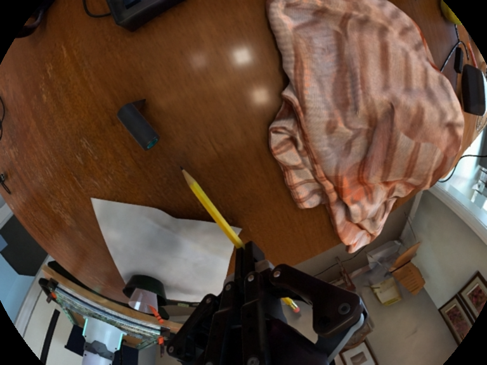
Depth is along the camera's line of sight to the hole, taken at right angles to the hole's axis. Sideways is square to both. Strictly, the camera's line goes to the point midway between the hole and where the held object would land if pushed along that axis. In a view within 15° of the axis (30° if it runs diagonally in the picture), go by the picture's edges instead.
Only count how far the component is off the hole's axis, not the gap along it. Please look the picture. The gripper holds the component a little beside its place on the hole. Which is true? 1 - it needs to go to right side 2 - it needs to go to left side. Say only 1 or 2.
2

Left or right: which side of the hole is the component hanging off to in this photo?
right

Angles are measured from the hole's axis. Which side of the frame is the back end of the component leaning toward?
Left

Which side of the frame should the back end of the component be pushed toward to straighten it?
Right

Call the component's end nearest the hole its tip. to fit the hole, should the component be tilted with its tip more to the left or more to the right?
left

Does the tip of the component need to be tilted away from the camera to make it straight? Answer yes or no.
no

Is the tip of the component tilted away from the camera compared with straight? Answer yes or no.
yes

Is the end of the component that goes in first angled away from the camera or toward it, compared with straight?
away
